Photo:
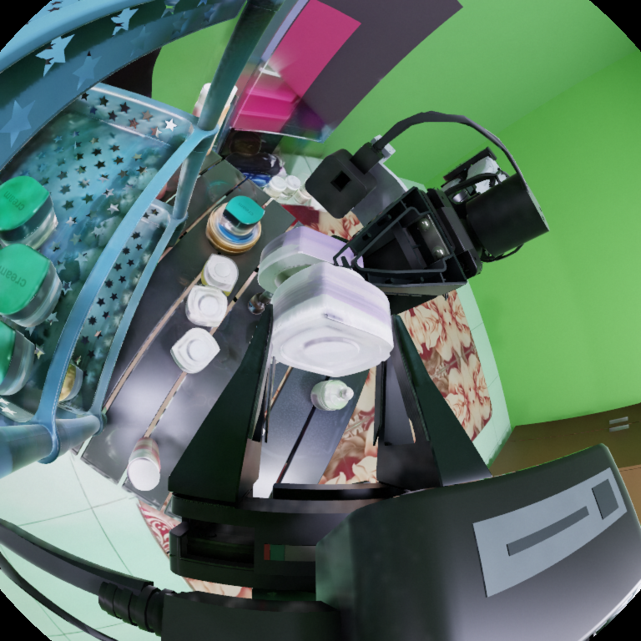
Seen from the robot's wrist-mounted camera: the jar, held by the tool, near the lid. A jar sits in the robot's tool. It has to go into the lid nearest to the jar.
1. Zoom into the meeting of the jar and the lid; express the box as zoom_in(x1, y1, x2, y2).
zoom_in(240, 200, 430, 390)
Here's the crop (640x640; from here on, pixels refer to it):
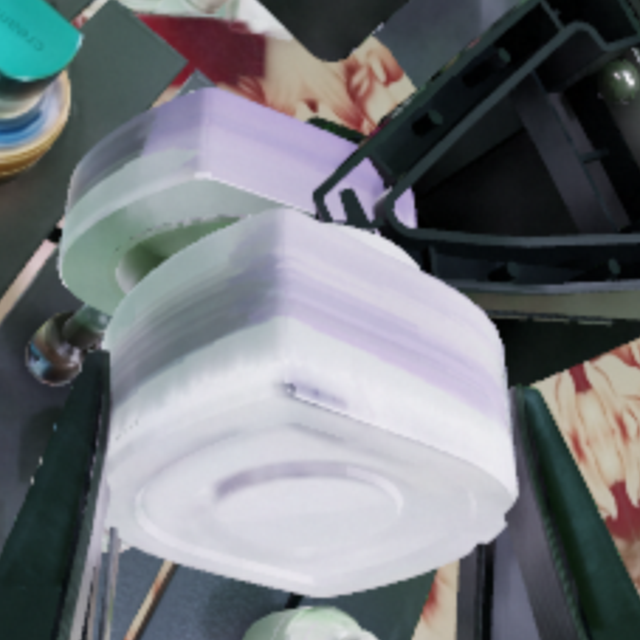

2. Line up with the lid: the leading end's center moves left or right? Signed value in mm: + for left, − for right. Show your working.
Leading end at (303,304), lid at (239,283)
Gap along the axis ≈ 7.2 mm
Pushed straight in, it lands at (303,259)
Its miss has a component of 63.7 px right
Scale that way ≈ 6.7 px/mm
Offset = 63.7 / 6.7 = 9.5 mm
So: 9.5

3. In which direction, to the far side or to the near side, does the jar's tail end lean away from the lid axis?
Near side

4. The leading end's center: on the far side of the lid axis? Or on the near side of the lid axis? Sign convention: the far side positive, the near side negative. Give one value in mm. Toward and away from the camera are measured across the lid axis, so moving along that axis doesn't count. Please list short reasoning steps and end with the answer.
Leading end at (303,304), lid at (239,283)
Gap along the axis ≈ 7.2 mm
Pushed straight in, it lands at (303,259)
Its miss has a component of 24.4 px to the near side
Scale that way ≈ 2.93 px/mm
Offset = 24.4 / 2.93 = 8.3 mm
So: -8.3

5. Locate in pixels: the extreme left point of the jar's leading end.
(179,304)

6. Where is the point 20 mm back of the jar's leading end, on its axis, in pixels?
(306,426)

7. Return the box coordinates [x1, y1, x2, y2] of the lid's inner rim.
[116, 223, 363, 330]

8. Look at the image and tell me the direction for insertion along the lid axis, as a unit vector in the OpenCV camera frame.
[0.01, -0.95, 0.31]

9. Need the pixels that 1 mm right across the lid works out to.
6.5

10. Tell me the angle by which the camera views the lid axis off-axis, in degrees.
65

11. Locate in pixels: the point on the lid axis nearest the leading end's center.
(238,326)
